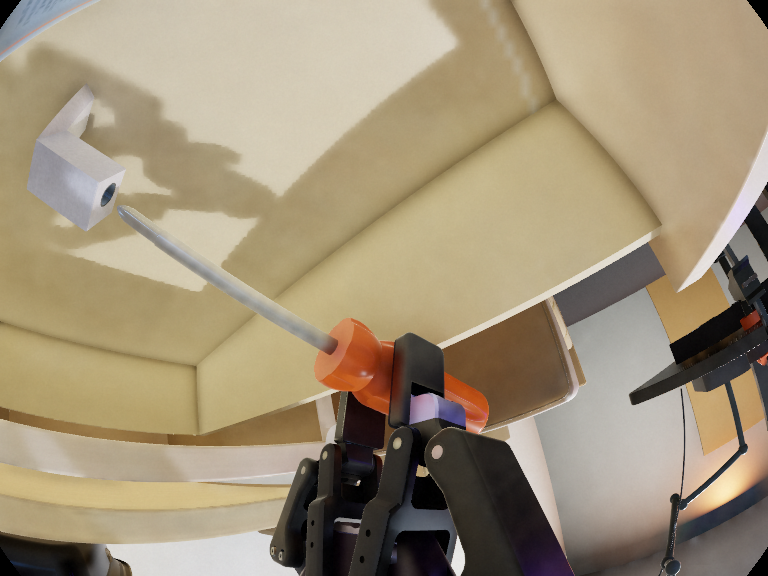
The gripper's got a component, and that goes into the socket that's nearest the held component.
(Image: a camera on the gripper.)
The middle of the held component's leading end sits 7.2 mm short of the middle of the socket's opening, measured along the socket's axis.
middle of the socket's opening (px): (108, 194)
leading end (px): (117, 206)
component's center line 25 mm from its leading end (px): (166, 242)
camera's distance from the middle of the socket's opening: 13.5 cm
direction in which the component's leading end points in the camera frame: [-0.76, -0.52, -0.39]
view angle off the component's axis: 65 degrees
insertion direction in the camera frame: [-0.75, -0.46, -0.47]
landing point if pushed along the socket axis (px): (104, 197)
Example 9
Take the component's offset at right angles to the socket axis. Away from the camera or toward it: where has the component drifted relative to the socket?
Toward it
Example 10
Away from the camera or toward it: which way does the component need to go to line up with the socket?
away
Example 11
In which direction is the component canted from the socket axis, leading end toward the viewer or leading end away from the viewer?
away
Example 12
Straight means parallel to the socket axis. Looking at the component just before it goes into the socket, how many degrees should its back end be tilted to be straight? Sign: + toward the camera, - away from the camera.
-4°
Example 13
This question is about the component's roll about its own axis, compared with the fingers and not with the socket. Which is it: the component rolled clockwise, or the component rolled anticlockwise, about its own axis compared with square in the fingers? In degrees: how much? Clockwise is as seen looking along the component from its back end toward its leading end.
Can't tell exactly from this view: somewhere between 33 degrees clockwise and 4 degrees clockwise. A closer look or another angle would help.
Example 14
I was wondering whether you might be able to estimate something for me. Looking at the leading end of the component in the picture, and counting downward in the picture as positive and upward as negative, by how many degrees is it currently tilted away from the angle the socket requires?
-4°
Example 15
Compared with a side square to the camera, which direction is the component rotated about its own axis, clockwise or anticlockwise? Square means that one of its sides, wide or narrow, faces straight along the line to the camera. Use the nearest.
anticlockwise
